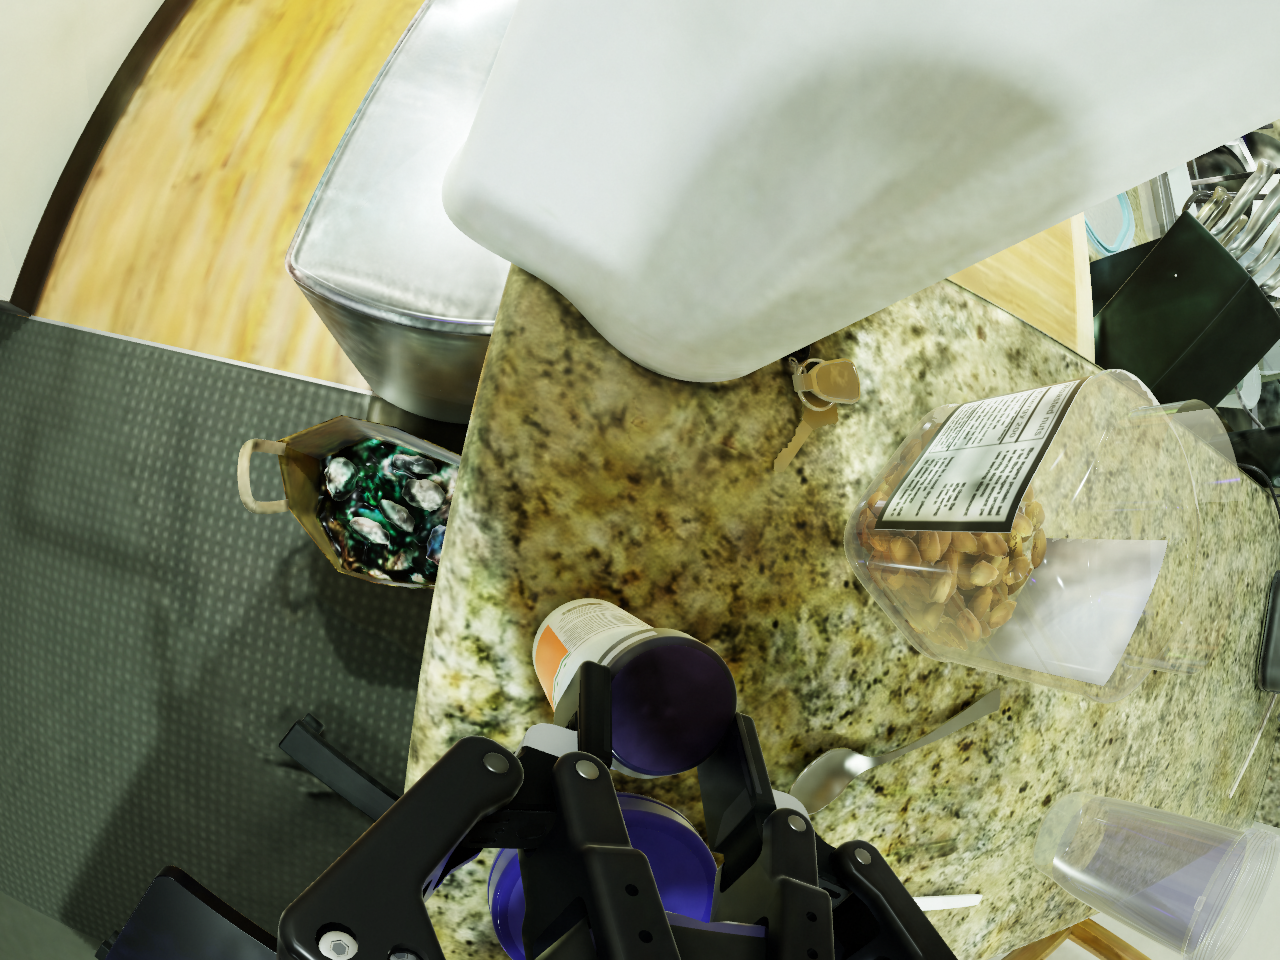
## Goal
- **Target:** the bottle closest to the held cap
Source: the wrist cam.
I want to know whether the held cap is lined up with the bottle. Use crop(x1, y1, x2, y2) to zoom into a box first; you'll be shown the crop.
crop(410, 510, 750, 850)
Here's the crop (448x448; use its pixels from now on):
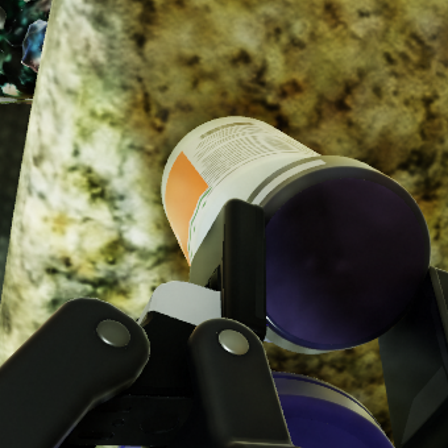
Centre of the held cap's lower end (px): (322, 243)
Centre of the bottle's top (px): (321, 282)
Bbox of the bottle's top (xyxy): [245, 208, 394, 353]
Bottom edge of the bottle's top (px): (321, 354)
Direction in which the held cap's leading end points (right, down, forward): [-0.25, 0.05, 0.97]
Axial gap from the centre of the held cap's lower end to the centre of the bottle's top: 5.7 mm
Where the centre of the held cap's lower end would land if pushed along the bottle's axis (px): (314, 236)
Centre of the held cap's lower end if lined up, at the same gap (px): (329, 291)
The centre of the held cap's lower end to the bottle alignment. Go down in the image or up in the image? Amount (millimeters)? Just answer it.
Down, 11.2 mm
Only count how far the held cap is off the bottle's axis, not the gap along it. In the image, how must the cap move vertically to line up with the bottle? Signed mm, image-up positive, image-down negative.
-11.2 mm
